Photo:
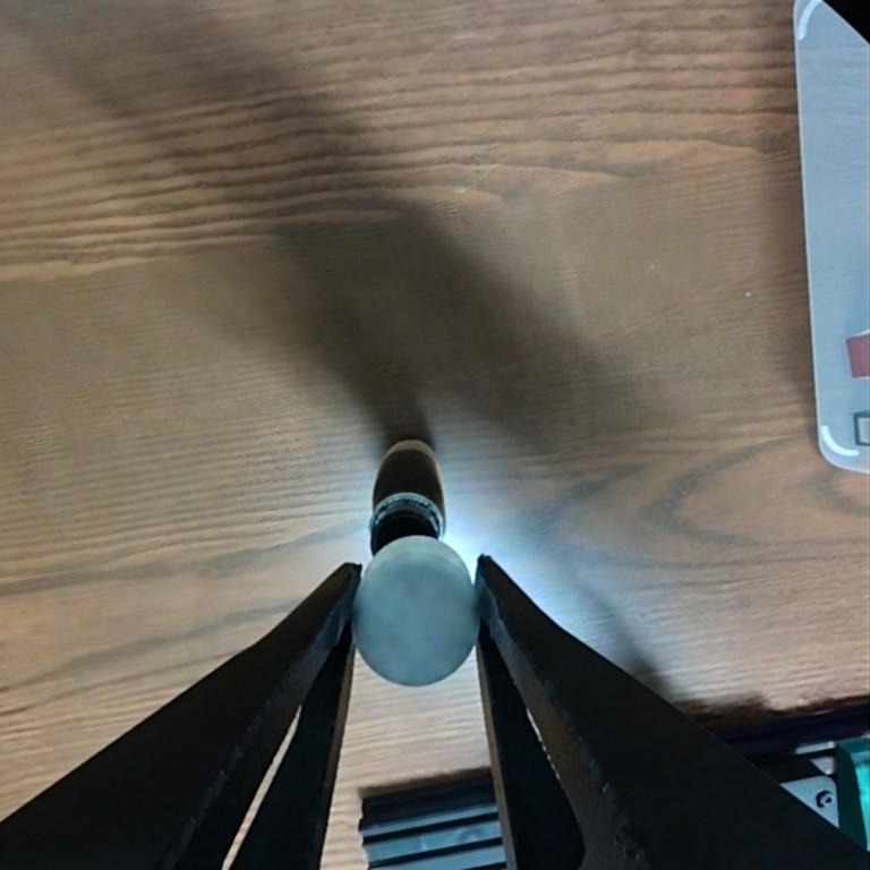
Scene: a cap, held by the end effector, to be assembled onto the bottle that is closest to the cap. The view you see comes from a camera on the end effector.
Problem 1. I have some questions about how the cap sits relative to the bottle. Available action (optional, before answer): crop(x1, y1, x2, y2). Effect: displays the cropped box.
crop(280, 470, 530, 720)
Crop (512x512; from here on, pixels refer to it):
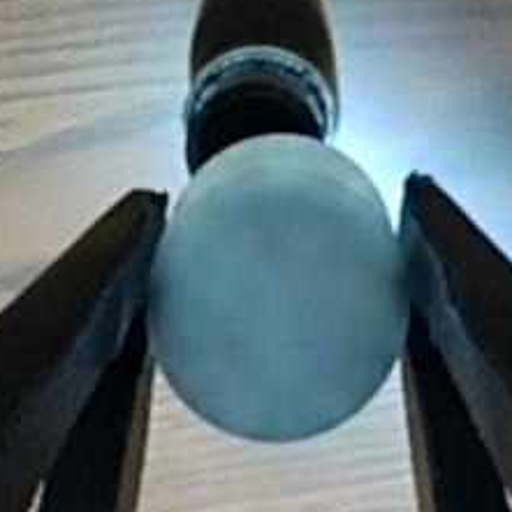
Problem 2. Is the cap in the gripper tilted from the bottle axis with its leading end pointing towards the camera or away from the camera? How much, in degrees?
11° away
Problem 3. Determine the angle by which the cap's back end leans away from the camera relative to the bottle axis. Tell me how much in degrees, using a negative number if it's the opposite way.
-11
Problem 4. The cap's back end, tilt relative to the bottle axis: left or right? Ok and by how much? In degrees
0°
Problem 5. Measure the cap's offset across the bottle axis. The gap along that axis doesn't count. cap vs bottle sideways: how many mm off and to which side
5.3 mm, right
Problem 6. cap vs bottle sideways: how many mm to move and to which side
5.3 mm, left
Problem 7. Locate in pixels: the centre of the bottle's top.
(254, 152)
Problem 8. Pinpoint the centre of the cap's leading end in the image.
(280, 251)
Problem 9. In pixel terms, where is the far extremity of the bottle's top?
(247, 219)
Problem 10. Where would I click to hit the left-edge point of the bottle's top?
(183, 145)
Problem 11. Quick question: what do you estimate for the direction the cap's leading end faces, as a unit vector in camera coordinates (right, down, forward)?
[-0.04, 0.09, 1.00]
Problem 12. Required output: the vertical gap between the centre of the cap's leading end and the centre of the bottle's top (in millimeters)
29.6
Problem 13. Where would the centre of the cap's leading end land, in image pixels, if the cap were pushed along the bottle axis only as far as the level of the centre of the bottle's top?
(285, 153)
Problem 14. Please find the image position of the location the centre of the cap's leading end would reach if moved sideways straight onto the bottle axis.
(239, 248)
